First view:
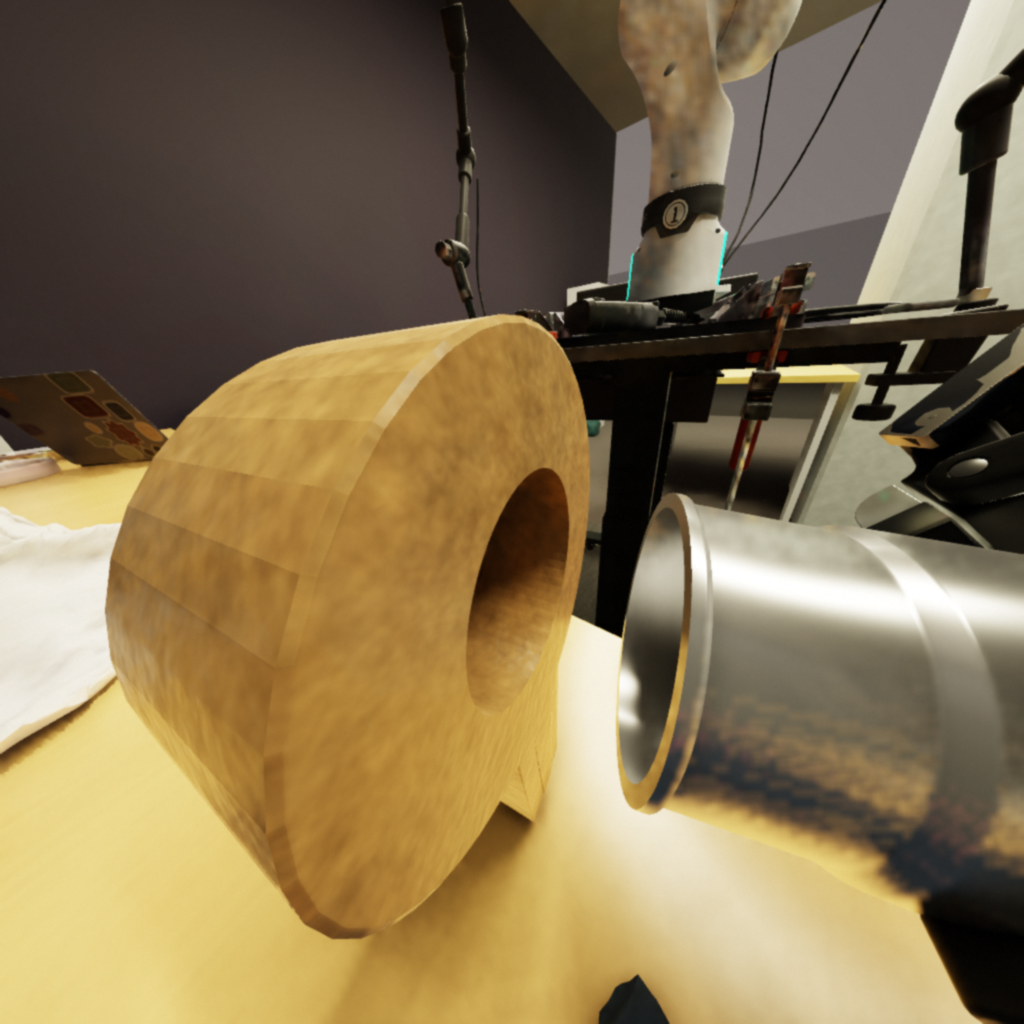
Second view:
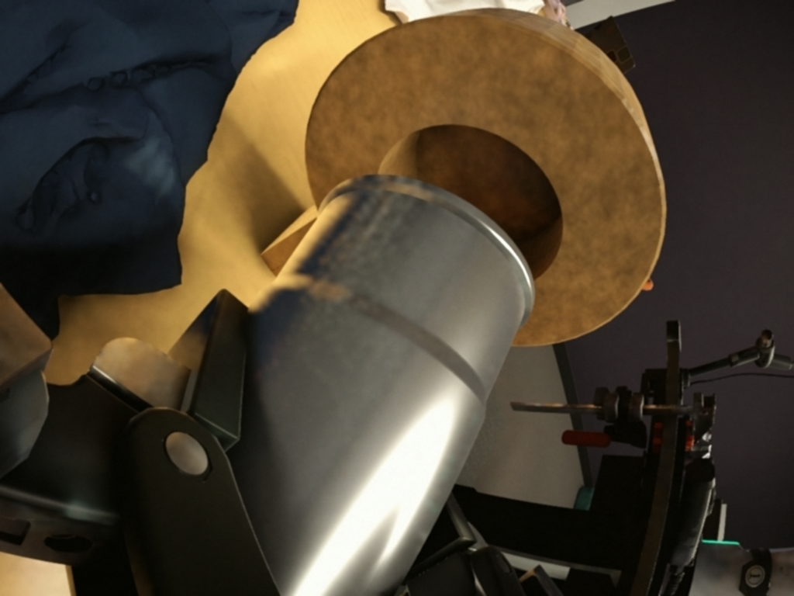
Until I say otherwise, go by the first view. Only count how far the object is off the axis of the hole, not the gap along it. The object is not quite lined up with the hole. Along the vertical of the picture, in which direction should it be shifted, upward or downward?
Upward
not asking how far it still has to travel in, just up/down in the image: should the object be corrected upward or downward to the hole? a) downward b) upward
b
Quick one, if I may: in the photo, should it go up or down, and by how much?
Up, 2.6 mm
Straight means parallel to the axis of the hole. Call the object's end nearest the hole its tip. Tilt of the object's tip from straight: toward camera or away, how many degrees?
Toward, 10°
